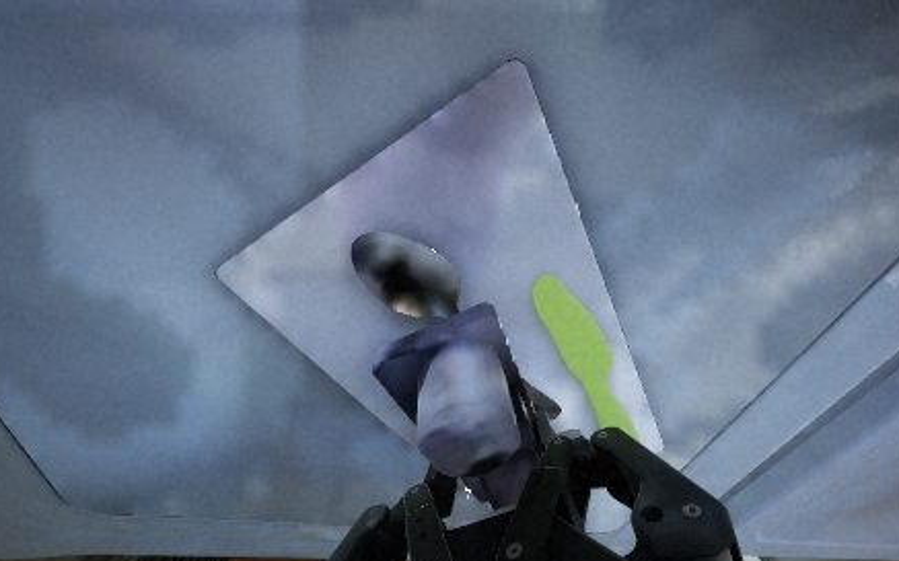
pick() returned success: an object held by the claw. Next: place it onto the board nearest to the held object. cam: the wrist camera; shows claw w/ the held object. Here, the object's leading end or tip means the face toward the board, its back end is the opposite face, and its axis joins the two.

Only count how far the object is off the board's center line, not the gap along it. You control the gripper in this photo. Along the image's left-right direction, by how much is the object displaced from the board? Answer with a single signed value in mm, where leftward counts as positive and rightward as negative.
+13.1 mm
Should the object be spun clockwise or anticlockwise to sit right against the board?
anticlockwise
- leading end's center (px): (483, 418)
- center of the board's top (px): (501, 387)
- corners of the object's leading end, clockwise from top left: (368, 346), (491, 300), (558, 465), (478, 490)
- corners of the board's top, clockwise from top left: (203, 275), (521, 52), (666, 450), (493, 515)
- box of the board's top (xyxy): [203, 52, 666, 515]
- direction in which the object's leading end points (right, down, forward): [-0.12, -0.57, 0.81]
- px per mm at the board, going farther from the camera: 1.2
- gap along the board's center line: 20.3 mm
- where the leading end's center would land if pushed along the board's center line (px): (480, 392)
